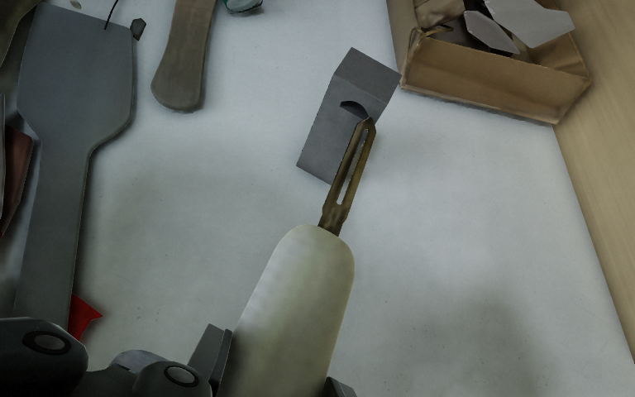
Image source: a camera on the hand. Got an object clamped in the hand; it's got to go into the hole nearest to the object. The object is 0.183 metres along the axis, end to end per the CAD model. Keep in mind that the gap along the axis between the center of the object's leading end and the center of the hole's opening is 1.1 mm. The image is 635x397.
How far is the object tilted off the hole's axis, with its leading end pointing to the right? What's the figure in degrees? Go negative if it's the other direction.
-4
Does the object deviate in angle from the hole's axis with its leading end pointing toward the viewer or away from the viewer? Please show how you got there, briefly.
Leading end at (371, 117)
50 mm back along its center line: (339, 197)
If it were straight, that would be at (328, 198)
The difference has a component of 5.2 px toward the viewer
At about 1.44 px/mm, that's 5.2 / 1.44 = 3.6 mm
Its back end leans asin(3.6 / 50) = 4° that way, so its leading end points away from the viewer
Answer: away
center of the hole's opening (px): (355, 108)
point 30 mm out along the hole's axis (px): (330, 152)
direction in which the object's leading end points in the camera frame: [0.33, -0.74, 0.59]
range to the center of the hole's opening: 17.9 cm
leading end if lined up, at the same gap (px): (354, 110)
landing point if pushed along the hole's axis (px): (371, 116)
